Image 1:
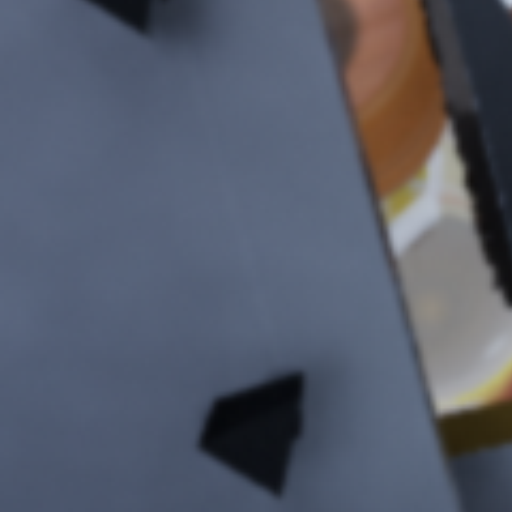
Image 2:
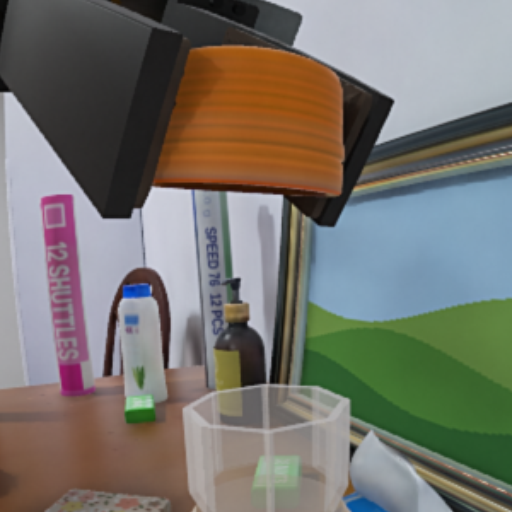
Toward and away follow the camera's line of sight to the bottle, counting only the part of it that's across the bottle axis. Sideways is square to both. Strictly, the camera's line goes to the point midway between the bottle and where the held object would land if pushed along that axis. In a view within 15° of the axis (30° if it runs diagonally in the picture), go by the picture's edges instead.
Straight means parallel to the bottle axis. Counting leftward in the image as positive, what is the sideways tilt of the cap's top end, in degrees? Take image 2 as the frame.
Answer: -8°
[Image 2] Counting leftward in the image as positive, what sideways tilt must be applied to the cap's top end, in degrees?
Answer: 8°
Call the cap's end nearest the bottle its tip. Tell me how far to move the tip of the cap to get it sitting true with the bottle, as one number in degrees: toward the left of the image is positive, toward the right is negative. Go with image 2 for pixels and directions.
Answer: -8°
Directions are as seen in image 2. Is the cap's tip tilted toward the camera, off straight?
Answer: No.
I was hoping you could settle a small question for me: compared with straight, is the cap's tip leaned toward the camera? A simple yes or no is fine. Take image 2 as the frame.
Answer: No
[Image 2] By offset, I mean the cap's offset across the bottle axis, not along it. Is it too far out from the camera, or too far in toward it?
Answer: Too far out from the camera, 2 mm.
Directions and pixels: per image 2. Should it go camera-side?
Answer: Yes.
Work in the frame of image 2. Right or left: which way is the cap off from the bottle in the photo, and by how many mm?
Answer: Left, 2 mm
